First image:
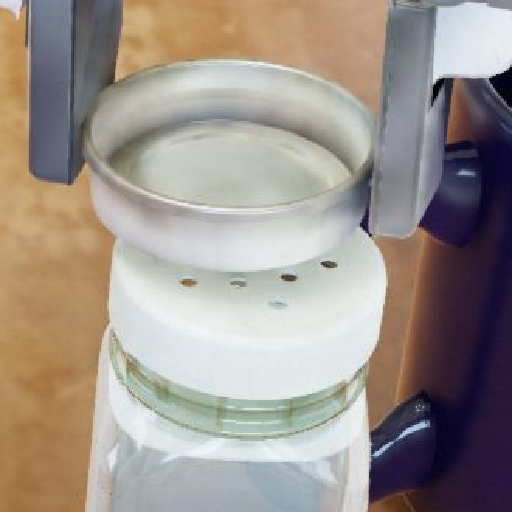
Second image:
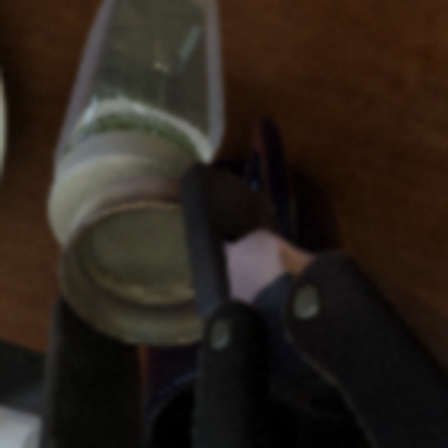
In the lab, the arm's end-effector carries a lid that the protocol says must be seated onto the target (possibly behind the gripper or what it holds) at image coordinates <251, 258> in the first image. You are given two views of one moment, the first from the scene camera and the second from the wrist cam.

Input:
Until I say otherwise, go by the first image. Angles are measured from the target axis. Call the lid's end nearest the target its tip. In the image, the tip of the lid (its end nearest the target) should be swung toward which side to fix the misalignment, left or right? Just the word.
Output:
left

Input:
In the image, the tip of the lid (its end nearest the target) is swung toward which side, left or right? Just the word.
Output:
right

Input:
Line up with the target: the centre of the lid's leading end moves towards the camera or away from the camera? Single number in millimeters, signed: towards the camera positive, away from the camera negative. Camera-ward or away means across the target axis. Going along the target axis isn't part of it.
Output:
+6

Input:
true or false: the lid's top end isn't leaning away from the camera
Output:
false

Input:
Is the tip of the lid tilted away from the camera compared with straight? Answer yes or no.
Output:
no
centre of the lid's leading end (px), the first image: [229, 196]
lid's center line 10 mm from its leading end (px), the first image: [232, 138]
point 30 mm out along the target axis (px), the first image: [272, 86]
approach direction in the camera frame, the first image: [-0.14, 0.82, 0.55]
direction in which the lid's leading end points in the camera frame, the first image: [-0.08, 0.85, 0.52]
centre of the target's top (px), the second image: [126, 222]
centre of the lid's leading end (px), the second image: [154, 241]
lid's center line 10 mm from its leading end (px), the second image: [154, 274]
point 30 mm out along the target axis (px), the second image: [113, 329]
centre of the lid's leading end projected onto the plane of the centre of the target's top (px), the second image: [156, 221]
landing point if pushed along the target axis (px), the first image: [225, 231]
